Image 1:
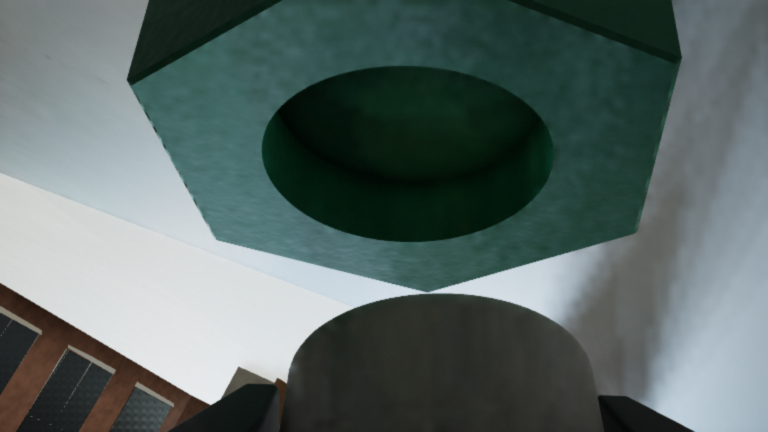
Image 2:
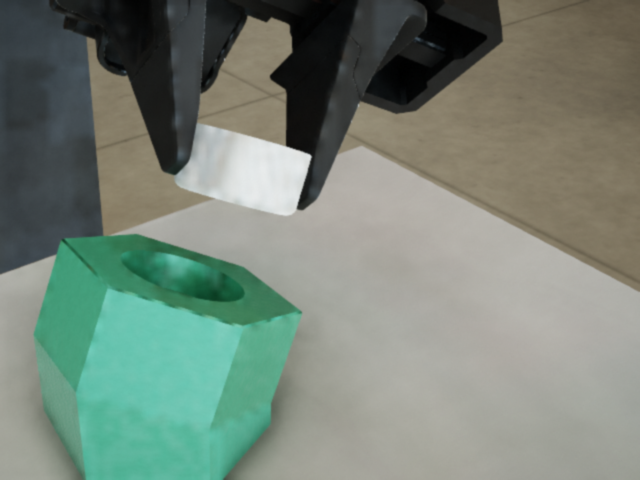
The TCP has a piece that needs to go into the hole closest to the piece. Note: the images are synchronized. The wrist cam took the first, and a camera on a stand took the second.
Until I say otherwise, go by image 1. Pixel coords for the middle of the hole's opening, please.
(407, 167)
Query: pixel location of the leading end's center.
(439, 372)
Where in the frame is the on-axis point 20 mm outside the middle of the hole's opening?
(401, 296)
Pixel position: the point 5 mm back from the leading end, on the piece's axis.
(440, 408)
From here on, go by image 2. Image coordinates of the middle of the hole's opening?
(184, 275)
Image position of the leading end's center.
(234, 201)
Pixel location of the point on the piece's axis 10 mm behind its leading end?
(242, 169)
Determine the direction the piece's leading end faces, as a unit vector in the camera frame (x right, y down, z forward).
[-0.26, 0.96, 0.05]
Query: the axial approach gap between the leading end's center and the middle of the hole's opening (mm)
27.4 mm
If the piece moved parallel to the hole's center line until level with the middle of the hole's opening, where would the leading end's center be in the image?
(206, 285)
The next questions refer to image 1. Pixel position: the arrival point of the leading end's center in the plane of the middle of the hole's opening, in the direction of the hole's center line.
(443, 193)
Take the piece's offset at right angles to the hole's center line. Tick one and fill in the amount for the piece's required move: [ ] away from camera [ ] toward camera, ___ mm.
Toward camera, 6.4 mm
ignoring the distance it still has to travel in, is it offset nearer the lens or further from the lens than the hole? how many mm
further from the lens, 6.4 mm
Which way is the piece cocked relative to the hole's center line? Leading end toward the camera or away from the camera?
away
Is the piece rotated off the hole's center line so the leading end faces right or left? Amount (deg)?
left, 1°
